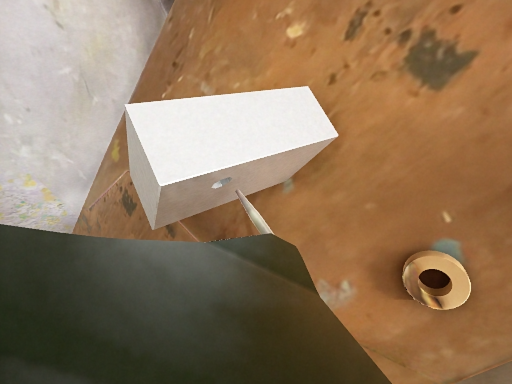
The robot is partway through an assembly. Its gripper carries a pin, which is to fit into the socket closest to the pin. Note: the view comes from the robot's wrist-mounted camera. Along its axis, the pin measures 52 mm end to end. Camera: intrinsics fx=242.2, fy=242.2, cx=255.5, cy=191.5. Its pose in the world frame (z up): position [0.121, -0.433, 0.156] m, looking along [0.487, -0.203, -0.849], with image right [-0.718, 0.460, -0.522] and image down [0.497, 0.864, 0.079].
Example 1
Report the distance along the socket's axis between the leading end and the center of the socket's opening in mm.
4.3 mm
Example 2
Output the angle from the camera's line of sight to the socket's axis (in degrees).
73 deg
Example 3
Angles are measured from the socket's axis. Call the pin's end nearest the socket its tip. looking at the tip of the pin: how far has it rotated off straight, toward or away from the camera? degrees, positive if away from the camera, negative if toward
+8°
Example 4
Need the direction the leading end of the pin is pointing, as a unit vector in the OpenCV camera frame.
[-0.56, -0.77, 0.31]
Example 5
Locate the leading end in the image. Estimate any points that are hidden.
(236, 189)
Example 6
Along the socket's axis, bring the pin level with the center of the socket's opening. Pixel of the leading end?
(232, 181)
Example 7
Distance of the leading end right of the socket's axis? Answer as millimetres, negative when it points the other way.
4.2
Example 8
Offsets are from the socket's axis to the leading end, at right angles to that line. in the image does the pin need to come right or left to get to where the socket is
left
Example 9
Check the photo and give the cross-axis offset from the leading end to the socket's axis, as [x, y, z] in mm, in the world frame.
[0.9, 0.0, 6.1]
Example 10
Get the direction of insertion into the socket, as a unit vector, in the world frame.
[-0.01, -1.00, 0.00]
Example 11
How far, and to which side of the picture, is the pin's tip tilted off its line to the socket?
8° to the left
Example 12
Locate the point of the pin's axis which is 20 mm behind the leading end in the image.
(261, 225)
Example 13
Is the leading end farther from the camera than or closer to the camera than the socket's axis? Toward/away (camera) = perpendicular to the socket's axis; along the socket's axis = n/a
farther
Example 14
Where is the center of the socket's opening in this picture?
(222, 182)
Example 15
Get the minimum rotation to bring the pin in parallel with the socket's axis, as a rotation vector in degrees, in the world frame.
[-2, 0, -11]
